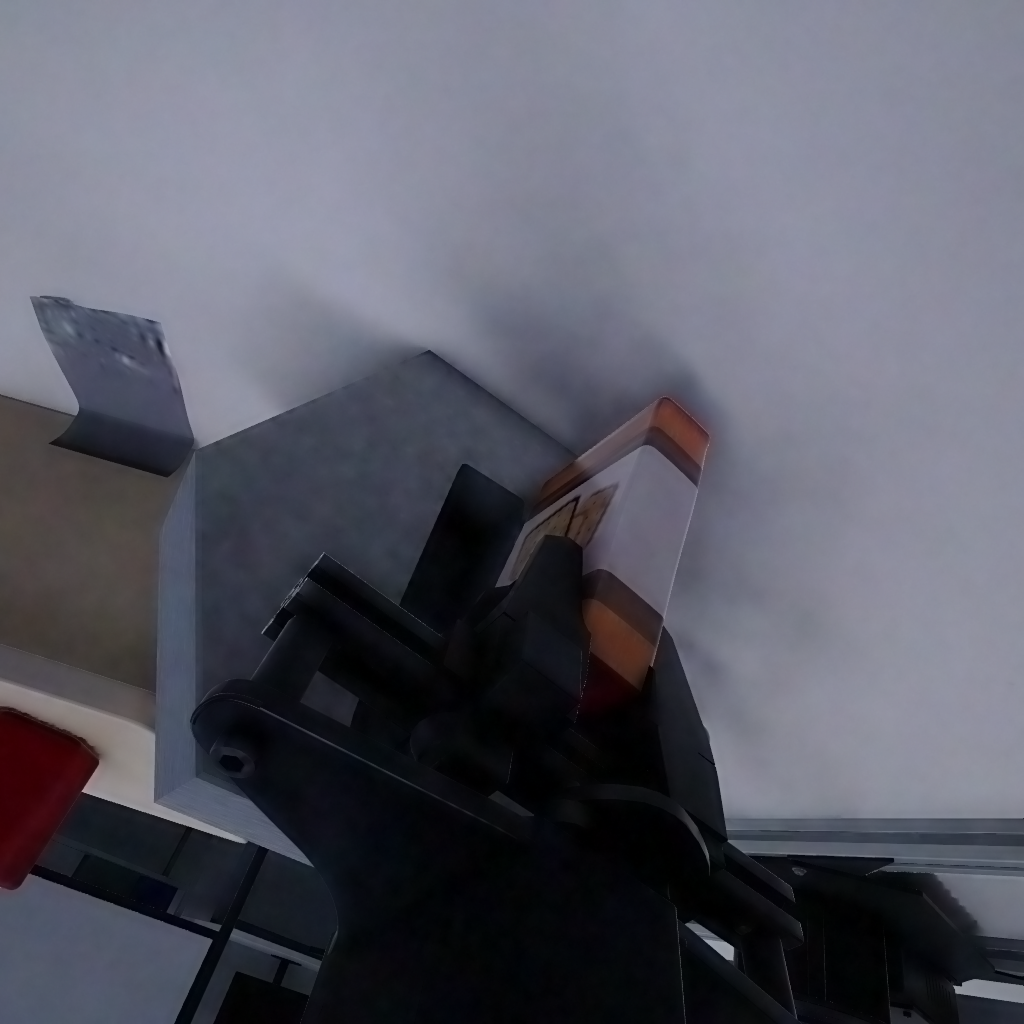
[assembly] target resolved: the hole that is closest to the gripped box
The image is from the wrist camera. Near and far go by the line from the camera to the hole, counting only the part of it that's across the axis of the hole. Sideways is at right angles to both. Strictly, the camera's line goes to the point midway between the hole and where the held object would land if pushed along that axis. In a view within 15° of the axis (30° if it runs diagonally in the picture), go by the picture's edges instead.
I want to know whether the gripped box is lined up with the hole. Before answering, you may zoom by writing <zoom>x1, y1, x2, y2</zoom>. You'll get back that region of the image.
<zoom>210, 340, 830, 960</zoom>
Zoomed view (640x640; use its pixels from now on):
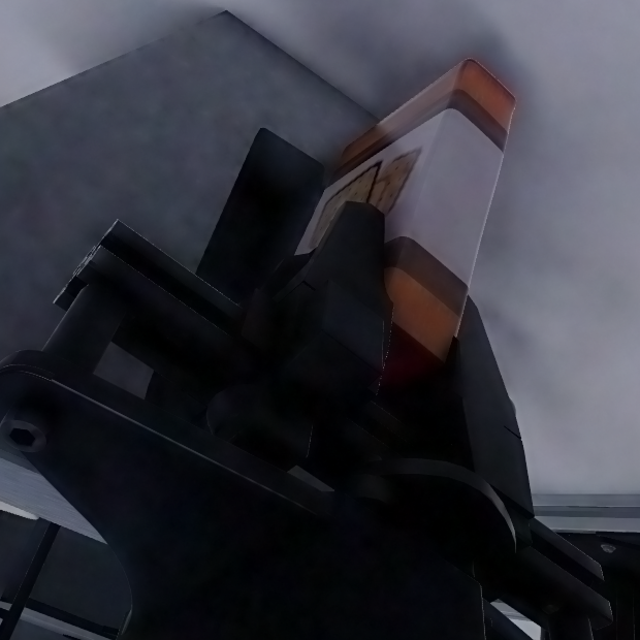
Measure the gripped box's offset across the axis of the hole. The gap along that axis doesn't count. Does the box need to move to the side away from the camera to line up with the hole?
No
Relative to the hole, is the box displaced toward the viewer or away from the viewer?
Away from the viewer
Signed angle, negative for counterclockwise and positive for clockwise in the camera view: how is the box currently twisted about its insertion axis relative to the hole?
6.5°
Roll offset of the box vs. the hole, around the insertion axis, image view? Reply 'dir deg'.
cw 6.5
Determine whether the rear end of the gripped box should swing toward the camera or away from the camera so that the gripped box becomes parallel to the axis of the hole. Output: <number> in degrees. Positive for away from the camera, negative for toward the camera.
0.3
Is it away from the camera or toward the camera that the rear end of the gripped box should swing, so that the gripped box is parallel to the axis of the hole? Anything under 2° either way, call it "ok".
ok
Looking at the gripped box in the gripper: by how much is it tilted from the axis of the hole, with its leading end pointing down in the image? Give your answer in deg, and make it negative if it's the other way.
-0.4
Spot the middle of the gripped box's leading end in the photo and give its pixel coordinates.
(321, 265)
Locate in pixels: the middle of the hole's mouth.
(249, 266)
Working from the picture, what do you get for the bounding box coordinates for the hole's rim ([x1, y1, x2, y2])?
[137, 122, 327, 453]
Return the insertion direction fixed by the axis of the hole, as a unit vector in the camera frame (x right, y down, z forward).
[-0.55, 0.41, 0.72]
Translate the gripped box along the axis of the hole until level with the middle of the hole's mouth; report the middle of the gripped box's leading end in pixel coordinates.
(320, 266)
